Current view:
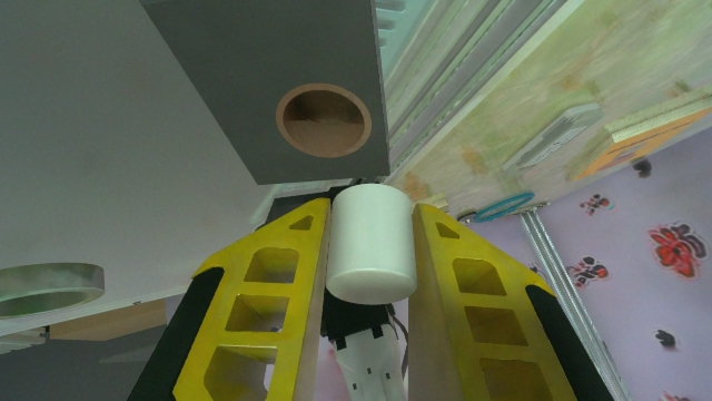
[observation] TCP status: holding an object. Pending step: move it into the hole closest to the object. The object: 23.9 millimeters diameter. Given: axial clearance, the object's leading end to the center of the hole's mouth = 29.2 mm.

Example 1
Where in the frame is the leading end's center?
(371, 208)
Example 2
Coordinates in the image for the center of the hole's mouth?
(324, 124)
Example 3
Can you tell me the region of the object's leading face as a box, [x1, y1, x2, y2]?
[332, 183, 410, 228]
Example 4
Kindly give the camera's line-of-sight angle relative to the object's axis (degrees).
55°
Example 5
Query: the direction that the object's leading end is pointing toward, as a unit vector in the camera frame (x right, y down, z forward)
[0.03, -0.81, 0.59]
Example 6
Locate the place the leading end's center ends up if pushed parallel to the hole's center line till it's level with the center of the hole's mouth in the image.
(372, 141)
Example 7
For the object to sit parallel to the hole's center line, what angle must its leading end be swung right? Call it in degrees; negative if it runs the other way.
1
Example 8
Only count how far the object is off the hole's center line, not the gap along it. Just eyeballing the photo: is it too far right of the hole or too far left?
It's too far right.
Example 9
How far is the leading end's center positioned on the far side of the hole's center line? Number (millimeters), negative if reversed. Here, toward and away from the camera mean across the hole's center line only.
6
